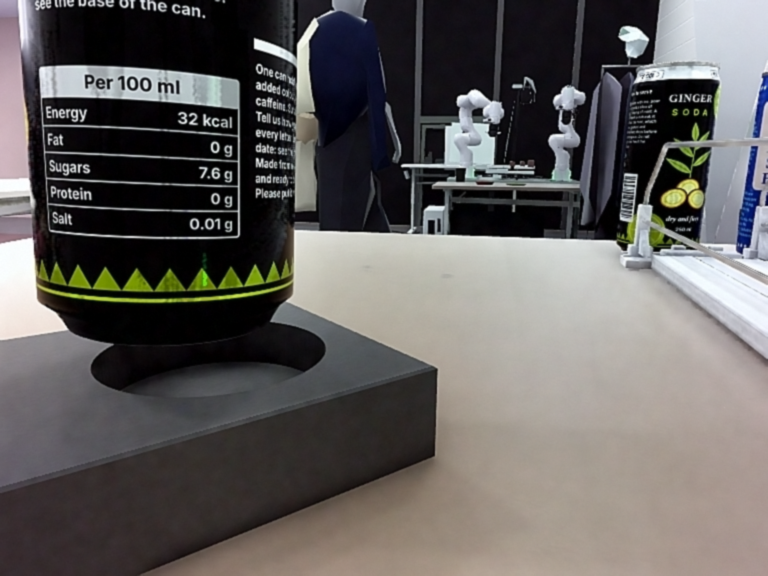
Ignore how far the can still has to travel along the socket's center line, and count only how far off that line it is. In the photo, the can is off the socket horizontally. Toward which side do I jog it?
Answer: The right side
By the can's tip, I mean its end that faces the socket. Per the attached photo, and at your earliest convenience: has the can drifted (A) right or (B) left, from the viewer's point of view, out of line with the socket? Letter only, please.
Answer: B
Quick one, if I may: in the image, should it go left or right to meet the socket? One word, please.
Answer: right
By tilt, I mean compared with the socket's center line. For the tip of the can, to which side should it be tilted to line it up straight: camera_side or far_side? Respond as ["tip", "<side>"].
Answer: ["tip", "far_side"]
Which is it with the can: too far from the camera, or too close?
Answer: Too close to the camera, 5.4 mm.
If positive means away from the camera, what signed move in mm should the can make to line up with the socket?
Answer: +5.4 mm
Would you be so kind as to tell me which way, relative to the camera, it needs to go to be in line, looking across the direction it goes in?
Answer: Away from the camera
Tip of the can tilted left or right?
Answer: Left
